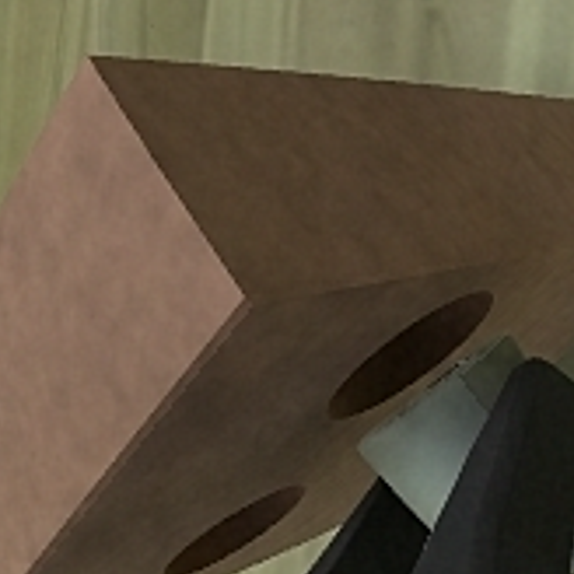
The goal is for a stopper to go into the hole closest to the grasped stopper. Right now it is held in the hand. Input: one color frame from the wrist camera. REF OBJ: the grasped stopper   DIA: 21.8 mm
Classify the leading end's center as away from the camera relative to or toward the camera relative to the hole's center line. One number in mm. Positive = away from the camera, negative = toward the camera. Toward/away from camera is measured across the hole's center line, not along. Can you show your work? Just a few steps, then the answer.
Leading end at (430, 387), hole at (411, 357)
Gap along the axis ≈ 4.6 mm
Pushed straight in, it lands at (406, 355)
Its miss has a component of 4.5 px toward the camera
Scale that way ≈ 2.08 px/mm
Offset = 4.5 / 2.08 = 2.2 mm
So: -2.2

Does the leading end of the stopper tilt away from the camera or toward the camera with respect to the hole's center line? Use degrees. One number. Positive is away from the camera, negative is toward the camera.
-14
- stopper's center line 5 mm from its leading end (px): (457, 421)
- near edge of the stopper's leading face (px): (432, 390)
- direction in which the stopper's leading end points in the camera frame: [-0.61, -0.78, 0.10]
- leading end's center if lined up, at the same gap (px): (434, 388)
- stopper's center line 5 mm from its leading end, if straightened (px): (456, 421)
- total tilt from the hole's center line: 14 degrees
